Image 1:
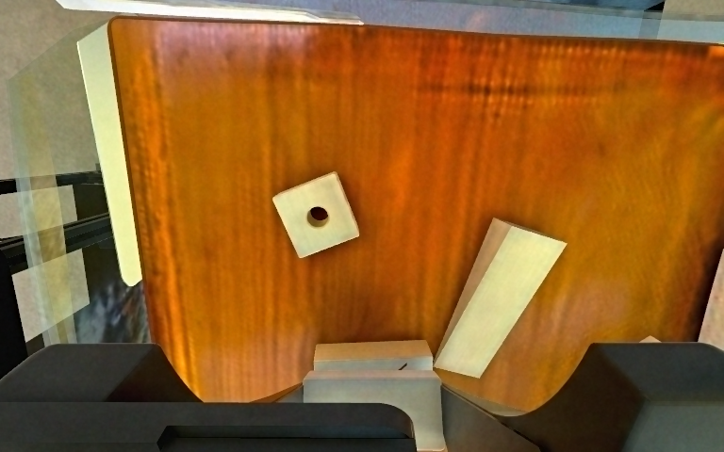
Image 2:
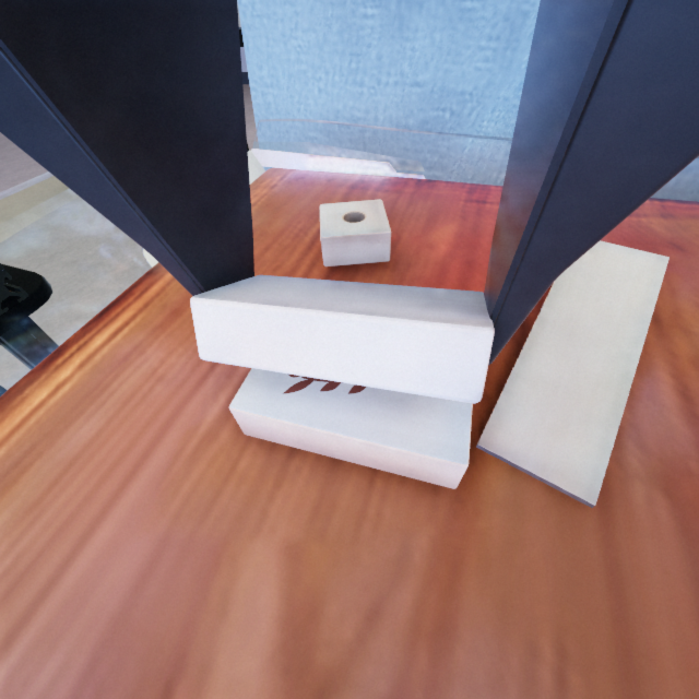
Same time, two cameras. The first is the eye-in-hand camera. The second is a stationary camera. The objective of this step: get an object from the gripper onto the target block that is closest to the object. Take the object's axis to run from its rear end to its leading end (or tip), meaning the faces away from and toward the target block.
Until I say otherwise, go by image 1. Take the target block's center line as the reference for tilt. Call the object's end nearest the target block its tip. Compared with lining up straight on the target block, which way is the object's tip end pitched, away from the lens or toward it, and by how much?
Away from the lens, 26°

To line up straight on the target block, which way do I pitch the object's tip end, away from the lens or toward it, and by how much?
Toward the lens, 26°

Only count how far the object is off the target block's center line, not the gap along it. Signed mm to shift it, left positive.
-2 mm

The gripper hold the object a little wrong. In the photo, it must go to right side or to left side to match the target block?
Right side

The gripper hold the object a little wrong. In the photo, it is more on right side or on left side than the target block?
Left side
